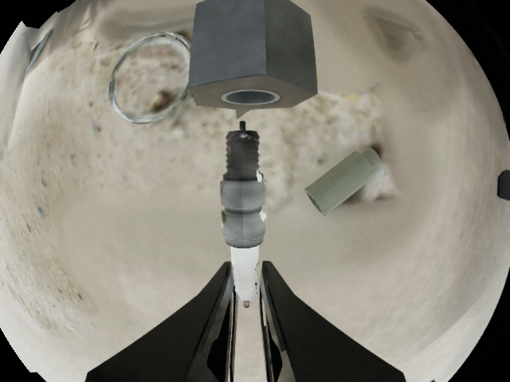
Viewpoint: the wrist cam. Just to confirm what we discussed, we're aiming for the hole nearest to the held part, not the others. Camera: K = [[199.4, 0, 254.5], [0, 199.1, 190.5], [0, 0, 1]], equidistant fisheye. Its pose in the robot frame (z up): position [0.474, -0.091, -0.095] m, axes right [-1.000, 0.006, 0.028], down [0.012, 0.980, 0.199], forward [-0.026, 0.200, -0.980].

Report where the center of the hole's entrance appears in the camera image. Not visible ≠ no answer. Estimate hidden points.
(250, 98)
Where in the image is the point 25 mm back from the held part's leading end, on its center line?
(243, 184)
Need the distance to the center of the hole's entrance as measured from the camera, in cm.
9.2 cm
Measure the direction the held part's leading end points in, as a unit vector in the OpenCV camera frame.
[0.00, -0.98, -0.20]
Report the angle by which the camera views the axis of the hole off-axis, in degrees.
74.8
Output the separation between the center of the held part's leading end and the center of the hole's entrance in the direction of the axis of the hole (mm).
12.1
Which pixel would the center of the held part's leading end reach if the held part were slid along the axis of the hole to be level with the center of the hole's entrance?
(242, 90)
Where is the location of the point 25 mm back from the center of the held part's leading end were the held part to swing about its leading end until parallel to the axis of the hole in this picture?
(243, 184)
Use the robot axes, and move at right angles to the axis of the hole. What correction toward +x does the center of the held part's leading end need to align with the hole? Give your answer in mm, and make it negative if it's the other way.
-3.2
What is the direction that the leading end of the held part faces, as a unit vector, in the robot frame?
[0.00, -1.00, 0.00]
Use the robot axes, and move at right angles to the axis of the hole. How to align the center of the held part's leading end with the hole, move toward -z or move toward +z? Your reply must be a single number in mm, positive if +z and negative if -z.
-11.8
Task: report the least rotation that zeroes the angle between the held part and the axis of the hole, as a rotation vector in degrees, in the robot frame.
[0, 0, 0]
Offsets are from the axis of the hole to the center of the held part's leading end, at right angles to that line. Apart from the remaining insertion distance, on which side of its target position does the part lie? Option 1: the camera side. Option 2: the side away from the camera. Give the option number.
1
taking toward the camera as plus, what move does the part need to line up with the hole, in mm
-11.8 mm
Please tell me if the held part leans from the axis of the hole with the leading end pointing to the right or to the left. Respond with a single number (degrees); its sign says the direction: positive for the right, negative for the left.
0.1
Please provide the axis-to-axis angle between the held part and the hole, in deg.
0.2
